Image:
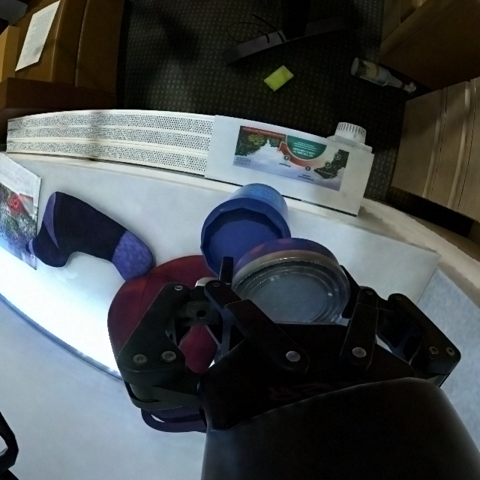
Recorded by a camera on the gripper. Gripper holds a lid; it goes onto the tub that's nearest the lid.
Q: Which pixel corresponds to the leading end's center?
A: x=286, y=285
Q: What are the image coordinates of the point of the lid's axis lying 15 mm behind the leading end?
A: x=288, y=302
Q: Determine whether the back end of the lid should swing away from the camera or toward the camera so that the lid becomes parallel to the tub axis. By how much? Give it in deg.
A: toward, 11°
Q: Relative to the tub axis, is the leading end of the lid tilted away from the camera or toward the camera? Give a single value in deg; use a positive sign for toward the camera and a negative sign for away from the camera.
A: 11
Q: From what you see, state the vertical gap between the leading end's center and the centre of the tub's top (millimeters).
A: 28.4 mm
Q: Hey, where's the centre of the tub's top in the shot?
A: x=242, y=249
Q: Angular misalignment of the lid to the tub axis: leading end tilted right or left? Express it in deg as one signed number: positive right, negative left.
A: -8
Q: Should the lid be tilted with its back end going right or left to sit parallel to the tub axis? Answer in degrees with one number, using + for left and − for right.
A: 8
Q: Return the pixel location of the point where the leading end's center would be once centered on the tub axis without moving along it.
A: x=235, y=266
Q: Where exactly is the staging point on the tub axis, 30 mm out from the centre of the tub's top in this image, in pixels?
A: x=235, y=267
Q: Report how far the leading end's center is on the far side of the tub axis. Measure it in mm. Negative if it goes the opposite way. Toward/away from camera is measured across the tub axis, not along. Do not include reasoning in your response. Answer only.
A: 8.0
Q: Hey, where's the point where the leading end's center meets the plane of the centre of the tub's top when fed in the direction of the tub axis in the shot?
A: x=285, y=266
